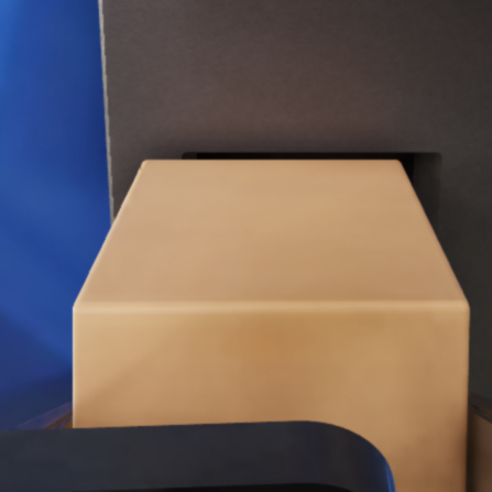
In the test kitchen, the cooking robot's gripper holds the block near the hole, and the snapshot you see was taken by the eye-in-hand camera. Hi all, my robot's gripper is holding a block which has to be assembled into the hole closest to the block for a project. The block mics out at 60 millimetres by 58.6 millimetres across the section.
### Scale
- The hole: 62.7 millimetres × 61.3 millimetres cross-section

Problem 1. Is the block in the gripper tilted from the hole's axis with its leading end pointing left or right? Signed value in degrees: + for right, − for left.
-1
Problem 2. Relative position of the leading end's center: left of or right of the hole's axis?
left
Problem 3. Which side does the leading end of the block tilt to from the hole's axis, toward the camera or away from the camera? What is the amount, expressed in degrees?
away, 11 deg
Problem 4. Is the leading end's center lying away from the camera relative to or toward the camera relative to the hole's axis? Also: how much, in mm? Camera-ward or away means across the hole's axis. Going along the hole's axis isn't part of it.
toward, 3.8 mm
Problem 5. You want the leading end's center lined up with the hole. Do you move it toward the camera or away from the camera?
away
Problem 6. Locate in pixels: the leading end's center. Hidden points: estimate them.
(271, 287)
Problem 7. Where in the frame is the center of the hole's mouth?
(310, 266)
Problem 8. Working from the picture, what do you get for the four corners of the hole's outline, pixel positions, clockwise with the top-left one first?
(181, 152), (442, 152), (427, 371), (187, 372)
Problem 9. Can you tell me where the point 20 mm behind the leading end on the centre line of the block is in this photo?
(271, 339)
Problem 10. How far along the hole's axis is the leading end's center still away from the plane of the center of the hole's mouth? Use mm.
11.0 mm
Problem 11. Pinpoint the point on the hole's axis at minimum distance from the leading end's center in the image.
(312, 299)
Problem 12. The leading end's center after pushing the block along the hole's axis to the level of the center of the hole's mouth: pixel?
(271, 254)
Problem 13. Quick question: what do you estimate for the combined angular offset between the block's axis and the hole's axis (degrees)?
11 deg
